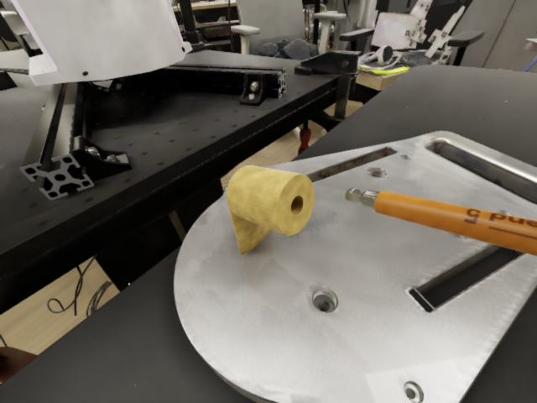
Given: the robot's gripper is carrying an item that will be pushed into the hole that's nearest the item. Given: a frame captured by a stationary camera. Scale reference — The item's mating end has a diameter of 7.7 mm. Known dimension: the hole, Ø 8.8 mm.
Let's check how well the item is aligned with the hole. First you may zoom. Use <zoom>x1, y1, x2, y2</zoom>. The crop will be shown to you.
<zoom>260, 70, 470, 280</zoom>
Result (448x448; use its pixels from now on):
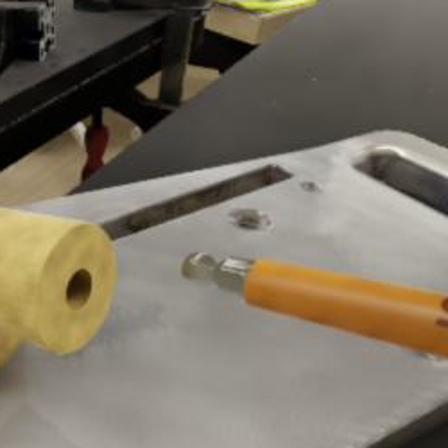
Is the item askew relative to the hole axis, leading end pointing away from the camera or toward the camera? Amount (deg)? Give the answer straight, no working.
away, 5°
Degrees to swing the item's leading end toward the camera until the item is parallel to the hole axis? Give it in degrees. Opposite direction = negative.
5
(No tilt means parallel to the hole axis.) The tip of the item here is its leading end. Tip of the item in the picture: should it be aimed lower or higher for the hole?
lower
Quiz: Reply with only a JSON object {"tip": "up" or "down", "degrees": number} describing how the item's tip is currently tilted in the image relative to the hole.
{"tip": "up", "degrees": 2}
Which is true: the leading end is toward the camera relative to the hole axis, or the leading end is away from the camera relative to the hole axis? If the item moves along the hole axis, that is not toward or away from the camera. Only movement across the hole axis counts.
toward
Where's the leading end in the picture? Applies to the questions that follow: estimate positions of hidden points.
(187, 266)
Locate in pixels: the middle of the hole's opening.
(79, 289)
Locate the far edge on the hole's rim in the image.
(90, 291)
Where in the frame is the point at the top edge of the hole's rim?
(84, 268)
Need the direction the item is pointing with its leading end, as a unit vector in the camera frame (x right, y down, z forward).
[-0.66, -0.23, 0.71]
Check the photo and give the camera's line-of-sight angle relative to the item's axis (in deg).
62°
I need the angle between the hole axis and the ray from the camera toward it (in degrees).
56°
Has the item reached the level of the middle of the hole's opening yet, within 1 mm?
no
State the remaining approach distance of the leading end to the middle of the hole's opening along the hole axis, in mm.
21.5 mm
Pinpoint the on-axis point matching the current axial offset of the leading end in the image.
(177, 317)
